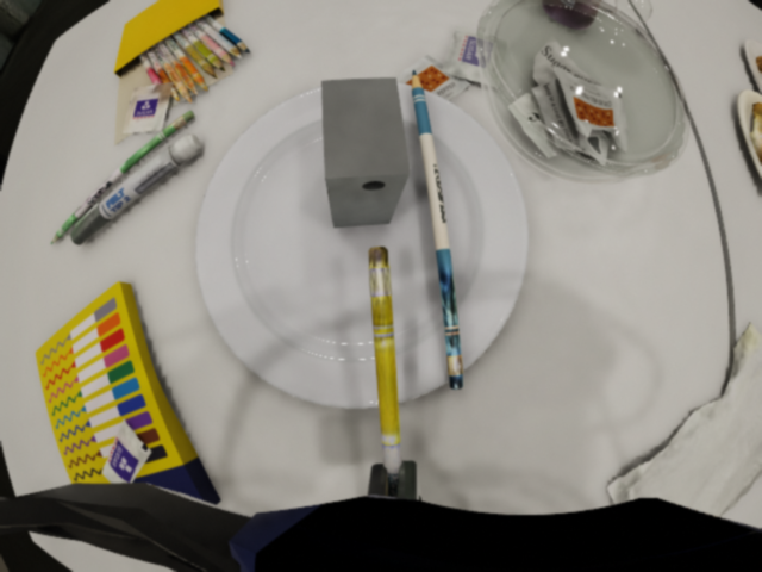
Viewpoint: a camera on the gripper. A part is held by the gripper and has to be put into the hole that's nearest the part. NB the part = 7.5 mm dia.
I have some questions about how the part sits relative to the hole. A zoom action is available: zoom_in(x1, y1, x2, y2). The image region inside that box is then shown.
zoom_in(250, 160, 480, 390)
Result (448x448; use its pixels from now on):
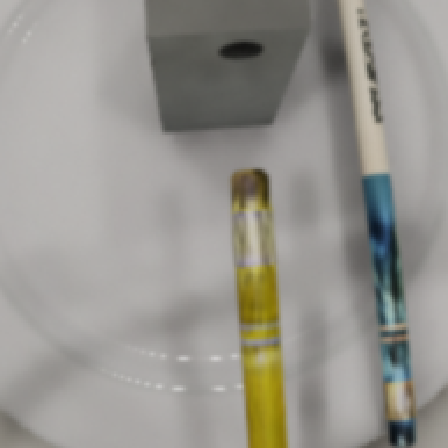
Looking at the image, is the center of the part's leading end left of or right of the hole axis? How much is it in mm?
Left, 0.7 mm
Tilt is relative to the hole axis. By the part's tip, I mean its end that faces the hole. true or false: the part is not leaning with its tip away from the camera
true
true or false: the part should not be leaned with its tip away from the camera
false
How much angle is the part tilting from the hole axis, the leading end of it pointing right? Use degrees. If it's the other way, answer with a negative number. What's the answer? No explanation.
2
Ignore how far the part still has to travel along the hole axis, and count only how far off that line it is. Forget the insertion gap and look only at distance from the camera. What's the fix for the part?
Move it away from the camera.
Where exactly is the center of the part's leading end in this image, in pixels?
(249, 171)
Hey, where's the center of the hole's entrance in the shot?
(241, 50)
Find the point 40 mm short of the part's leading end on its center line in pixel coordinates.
(264, 391)
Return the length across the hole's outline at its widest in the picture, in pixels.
46 px
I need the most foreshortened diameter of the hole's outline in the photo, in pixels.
17 px
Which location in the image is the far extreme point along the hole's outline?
(241, 59)
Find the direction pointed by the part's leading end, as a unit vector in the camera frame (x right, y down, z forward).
[-0.07, -1.00, -0.02]
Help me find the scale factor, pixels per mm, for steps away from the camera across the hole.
1.9
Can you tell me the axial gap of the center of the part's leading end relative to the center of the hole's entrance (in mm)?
25.4 mm
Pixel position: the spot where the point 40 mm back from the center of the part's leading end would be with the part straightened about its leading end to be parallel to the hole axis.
(270, 396)
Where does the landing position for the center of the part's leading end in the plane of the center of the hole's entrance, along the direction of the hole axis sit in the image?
(236, 40)
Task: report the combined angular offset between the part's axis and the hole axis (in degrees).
7°
